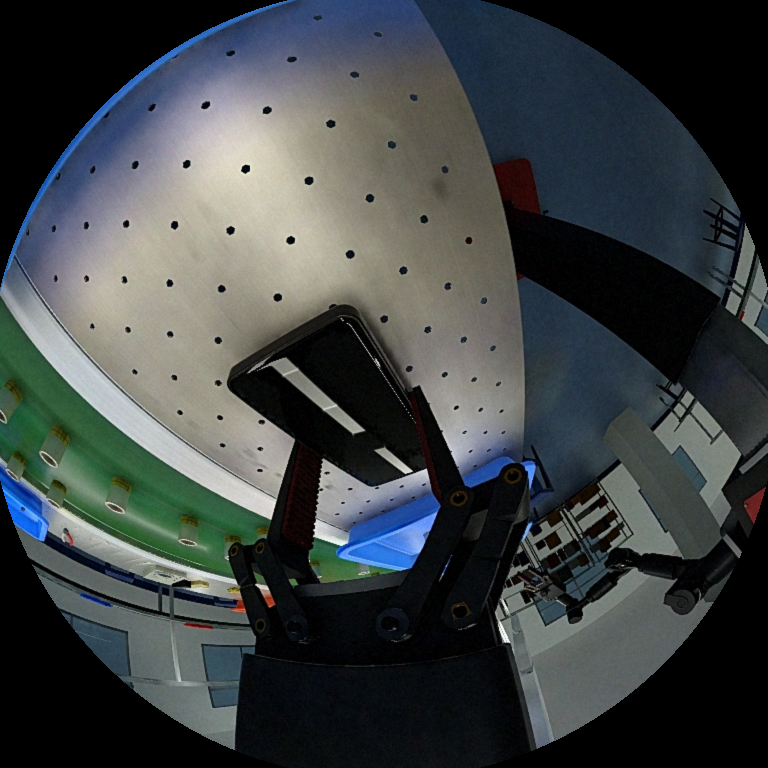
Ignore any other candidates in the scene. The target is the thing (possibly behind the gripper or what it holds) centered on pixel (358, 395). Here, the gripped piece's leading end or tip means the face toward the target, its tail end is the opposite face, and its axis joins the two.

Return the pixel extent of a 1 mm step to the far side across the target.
1.2
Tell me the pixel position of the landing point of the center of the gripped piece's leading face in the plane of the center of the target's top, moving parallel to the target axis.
(358, 410)
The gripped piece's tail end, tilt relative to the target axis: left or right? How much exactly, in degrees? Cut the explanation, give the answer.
6° left
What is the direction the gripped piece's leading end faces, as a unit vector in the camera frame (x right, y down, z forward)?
[-0.19, -0.72, 0.66]
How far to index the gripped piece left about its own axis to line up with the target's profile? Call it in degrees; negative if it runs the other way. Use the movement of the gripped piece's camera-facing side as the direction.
-1
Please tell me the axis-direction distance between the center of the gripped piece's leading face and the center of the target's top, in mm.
12.8
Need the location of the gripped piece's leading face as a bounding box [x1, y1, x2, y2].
[225, 296, 442, 478]
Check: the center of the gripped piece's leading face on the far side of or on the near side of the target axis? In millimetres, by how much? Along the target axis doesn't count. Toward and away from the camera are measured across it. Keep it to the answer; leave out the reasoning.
12.6 mm to the far side
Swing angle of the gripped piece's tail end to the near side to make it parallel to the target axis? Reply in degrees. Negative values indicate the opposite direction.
7
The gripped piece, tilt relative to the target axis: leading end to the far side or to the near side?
near side
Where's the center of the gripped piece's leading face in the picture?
(362, 423)
